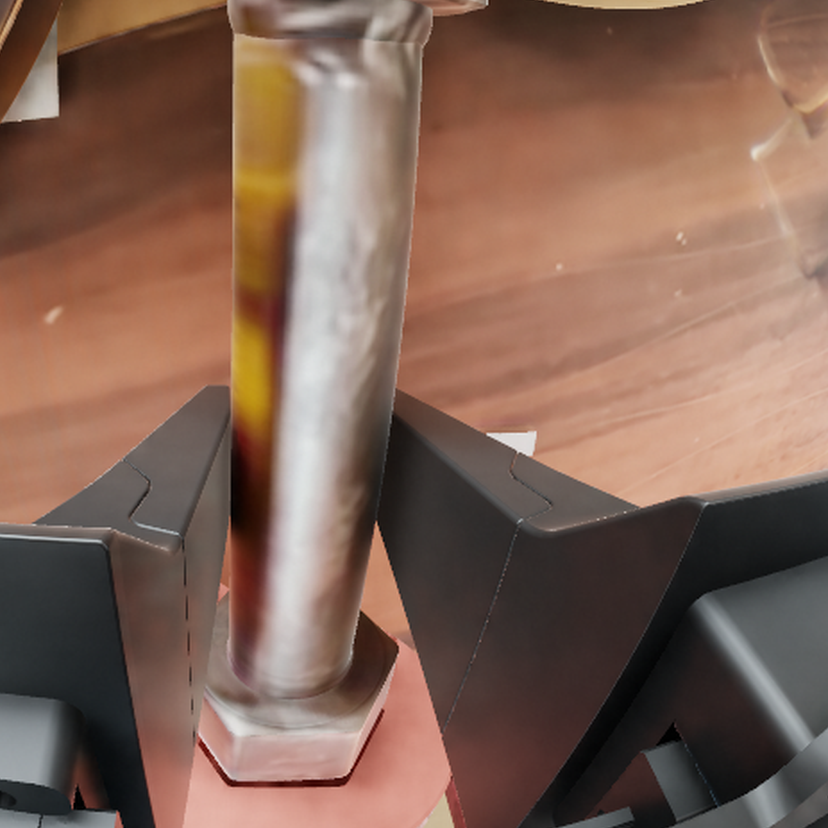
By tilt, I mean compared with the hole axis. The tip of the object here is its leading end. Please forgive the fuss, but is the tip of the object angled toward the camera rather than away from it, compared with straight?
No
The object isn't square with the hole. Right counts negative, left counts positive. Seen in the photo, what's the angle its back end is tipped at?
3°
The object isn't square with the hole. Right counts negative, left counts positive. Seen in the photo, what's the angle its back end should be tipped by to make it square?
-3°
